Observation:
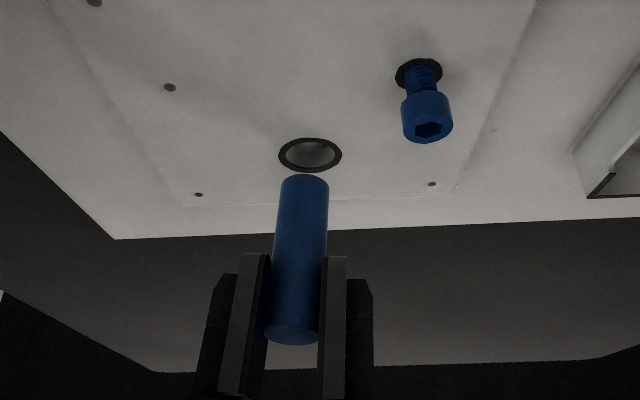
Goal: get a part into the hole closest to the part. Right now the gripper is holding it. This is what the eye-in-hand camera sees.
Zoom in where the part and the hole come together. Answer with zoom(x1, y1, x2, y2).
zoom(130, 50, 480, 400)
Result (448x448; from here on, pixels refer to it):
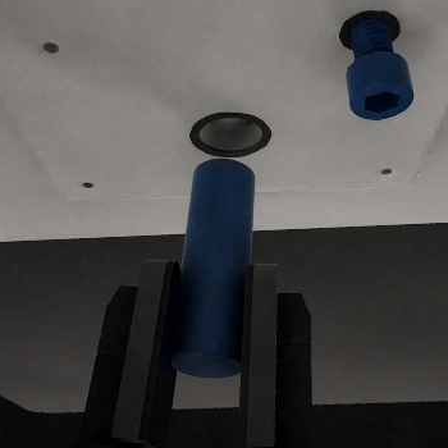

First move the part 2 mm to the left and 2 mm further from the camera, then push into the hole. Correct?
No. That move goes the wrong way. Swing the part's back end 5° to the right and 7° further from the camera, pivoting on its leading end. Shift the part 2 mm to the right and 2 mm further from the camera. Then push it straight in.

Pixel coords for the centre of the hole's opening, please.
(230, 136)

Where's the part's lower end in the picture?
(224, 176)

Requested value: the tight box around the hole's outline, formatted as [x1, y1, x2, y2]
[199, 118, 262, 153]

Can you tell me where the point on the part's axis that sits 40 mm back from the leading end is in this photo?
(211, 322)

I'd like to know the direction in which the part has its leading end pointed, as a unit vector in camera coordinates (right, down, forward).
[0.06, -0.81, 0.58]

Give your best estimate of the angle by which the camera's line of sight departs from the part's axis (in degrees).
53°

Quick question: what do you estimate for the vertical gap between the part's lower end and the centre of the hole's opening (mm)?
13 mm

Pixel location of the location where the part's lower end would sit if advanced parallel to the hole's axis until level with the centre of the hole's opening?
(223, 132)

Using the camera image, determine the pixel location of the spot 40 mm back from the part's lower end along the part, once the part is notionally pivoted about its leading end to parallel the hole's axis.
(227, 330)
